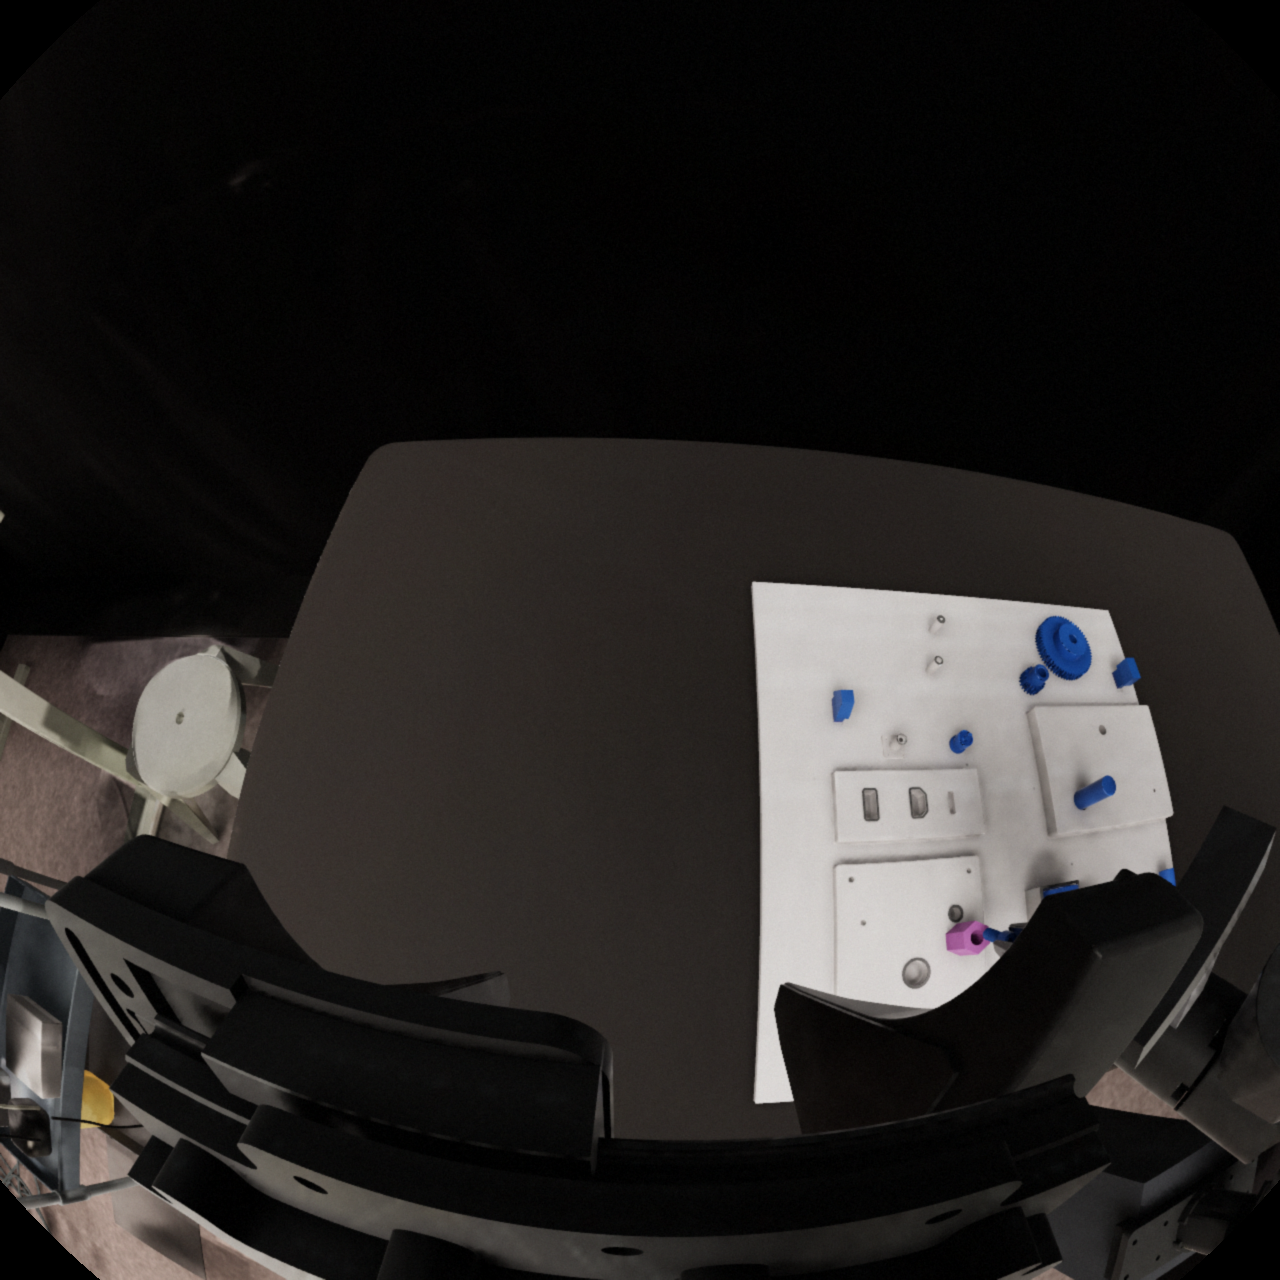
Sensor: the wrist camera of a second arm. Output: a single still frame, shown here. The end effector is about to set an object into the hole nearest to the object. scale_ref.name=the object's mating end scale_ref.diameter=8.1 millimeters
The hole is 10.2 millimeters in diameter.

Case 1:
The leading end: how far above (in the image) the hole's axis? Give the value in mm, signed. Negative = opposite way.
1.7
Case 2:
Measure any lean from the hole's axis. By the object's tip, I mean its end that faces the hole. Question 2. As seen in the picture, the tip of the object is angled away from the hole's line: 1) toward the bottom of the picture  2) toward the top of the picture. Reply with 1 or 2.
2
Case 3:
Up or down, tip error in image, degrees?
Up 16°
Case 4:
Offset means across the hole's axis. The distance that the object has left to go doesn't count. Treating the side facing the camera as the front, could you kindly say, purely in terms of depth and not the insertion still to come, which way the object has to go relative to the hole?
Toward the front
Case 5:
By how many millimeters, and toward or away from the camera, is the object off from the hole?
6.4 mm away from the camera.
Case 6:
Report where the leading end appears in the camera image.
(987, 933)
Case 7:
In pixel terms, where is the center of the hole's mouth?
(977, 937)
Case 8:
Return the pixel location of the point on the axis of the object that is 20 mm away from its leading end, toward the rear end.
(1004, 940)
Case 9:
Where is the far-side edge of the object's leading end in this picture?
(992, 932)
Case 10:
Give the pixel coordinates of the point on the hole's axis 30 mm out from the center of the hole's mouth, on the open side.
(1002, 934)
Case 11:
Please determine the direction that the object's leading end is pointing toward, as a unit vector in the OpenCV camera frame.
[0.02, 0.24, 0.97]
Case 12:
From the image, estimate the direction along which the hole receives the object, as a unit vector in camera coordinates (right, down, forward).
[0.00, 0.50, 0.86]
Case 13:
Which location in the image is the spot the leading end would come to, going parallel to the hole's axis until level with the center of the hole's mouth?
(985, 933)
